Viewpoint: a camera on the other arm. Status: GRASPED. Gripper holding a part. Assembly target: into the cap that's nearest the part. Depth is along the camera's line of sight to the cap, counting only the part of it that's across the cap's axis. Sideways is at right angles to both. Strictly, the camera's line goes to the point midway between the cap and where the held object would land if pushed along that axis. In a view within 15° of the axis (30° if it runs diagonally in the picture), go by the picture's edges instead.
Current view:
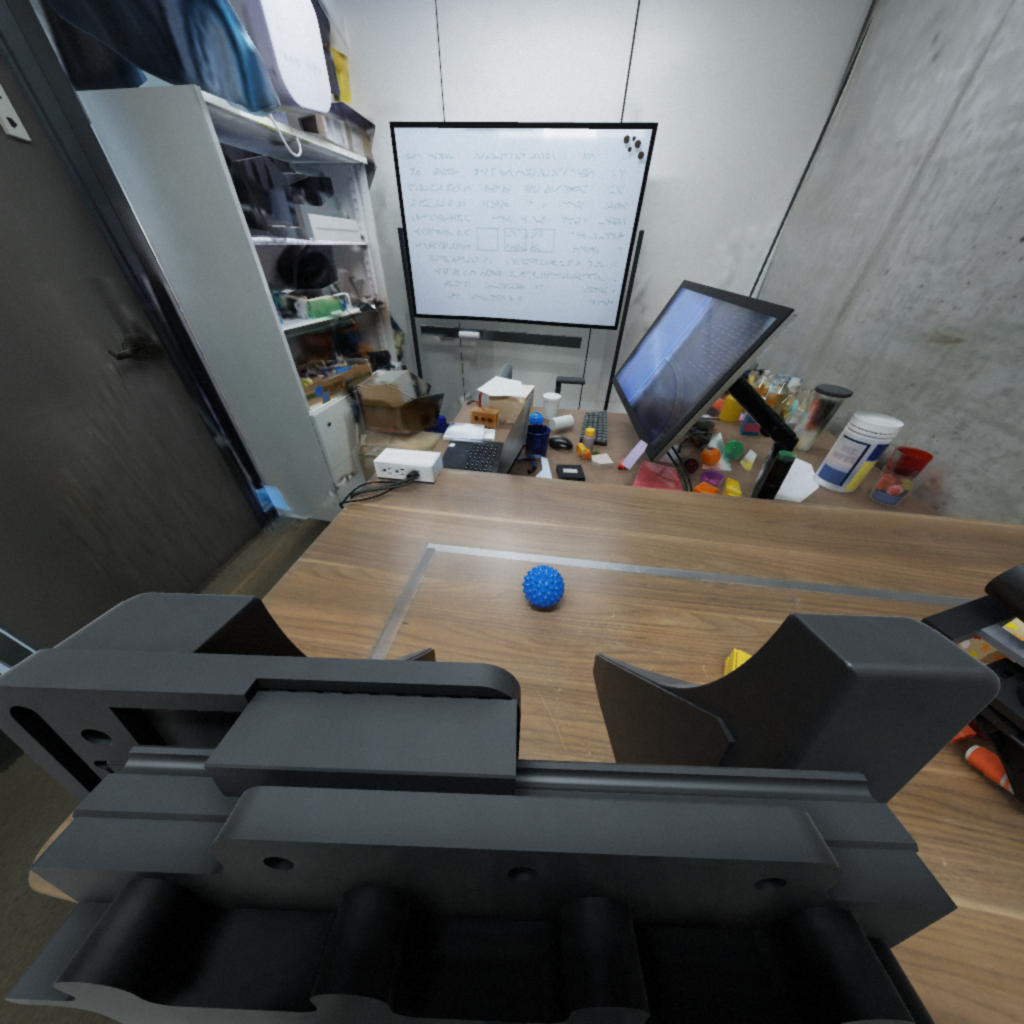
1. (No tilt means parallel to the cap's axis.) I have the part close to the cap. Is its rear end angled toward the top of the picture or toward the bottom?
Top
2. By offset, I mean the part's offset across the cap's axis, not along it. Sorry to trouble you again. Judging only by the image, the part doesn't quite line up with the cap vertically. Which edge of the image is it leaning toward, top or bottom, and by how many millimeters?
Bottom, 5 mm
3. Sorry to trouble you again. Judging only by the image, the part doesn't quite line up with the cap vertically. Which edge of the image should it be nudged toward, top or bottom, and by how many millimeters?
Top, 5 mm
